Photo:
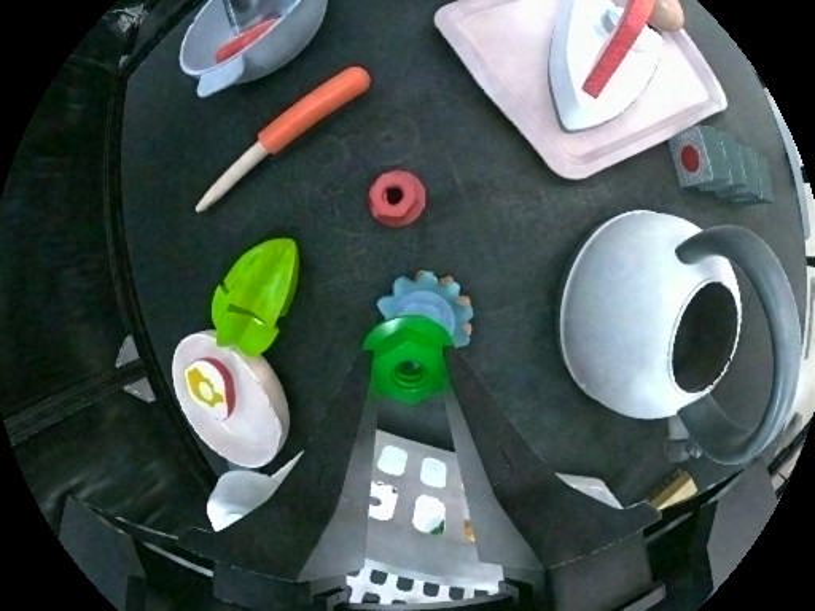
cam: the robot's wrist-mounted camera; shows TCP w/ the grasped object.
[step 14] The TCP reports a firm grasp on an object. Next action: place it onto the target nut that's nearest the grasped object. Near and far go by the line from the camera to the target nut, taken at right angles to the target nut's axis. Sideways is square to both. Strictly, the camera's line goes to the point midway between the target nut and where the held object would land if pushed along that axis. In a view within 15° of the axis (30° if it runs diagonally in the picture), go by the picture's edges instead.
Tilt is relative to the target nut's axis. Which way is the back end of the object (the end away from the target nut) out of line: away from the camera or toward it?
Away from the camera
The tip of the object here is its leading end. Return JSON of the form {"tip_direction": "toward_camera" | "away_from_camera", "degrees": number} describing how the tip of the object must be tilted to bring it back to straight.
{"tip_direction": "away_from_camera", "degrees": 9.9}
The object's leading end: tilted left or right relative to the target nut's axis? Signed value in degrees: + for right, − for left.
-16.0
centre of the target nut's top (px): (420, 327)
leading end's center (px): (408, 355)
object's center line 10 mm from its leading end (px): (409, 372)
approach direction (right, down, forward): [0.16, -0.18, 0.97]
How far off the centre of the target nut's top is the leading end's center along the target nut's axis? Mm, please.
Hard to tell from this far: about 30 to 45 mm. A closer look would settle it.
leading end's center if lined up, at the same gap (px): (408, 353)
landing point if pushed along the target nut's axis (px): (420, 328)
